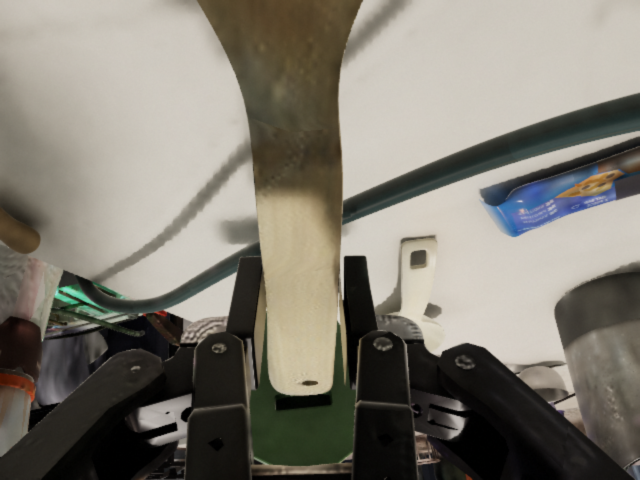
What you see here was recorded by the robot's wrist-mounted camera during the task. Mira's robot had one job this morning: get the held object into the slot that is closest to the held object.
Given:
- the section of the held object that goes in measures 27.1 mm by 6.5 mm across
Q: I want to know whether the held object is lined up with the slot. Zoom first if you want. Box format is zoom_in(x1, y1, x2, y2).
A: zoom_in(210, 300, 350, 440)
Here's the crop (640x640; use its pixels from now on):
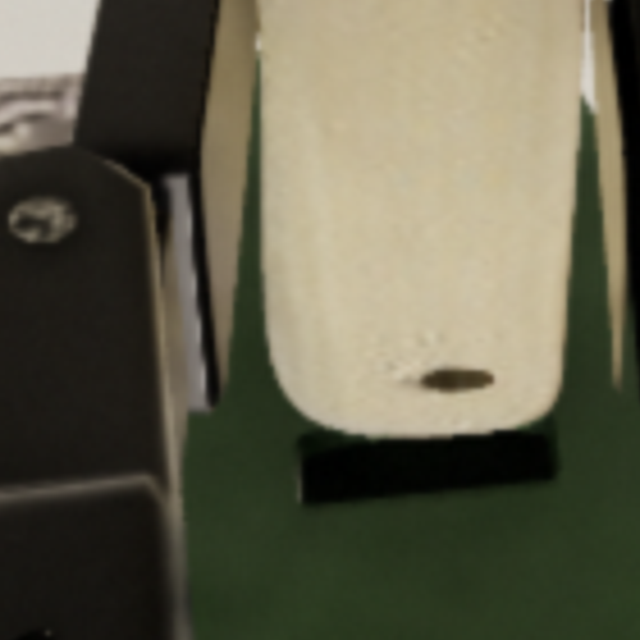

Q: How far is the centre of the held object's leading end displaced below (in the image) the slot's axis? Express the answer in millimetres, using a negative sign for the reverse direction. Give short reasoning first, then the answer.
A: Leading end at (424, 410), slot at (426, 451)
Gap along the axis ≈ 24.3 mm
Pushed straight in, it lands at (424, 455)
Its miss has a component of 3.5 px down in the image
Scale that way ≈ 9.09 px/mm
Offset = 3.5 / 9.09 = 0.4 mm
=> +0.4

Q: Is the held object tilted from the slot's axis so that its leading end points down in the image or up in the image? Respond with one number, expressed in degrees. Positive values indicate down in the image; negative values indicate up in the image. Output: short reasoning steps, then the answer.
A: Leading end at (424, 410)
50 mm back along its center line: (414, 224)
If it were straight, that would be at (426, 291)
The difference has a component of 67.1 px up in the image
At about 11.48 px/mm, that's 67.1 / 11.48 = 5.8 mm
Its back end leans asin(5.8 / 50) = 7° that way, so its leading end points down in the image
=> +7

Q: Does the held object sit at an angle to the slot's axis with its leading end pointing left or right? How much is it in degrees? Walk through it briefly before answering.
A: Leading end at (424, 410)
50 mm back along its center line: (414, 224)
If it were straight, that would be at (426, 291)
The difference has a component of 13.4 px left
At about 11.6 px/mm, that's 13.4 / 11.6 = 1.2 mm
Its back end leans asin(1.2 / 50) = 1° that way, so its leading end points right
=> 1° right

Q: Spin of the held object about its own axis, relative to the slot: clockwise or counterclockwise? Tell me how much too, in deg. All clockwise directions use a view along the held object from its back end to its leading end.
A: 5° clockwise

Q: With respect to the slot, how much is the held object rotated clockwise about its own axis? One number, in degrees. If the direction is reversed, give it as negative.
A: +5

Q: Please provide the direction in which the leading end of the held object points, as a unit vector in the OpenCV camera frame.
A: [-0.01, 0.56, 0.83]

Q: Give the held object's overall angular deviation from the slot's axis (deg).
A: 7

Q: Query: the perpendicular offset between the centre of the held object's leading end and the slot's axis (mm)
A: 0.5
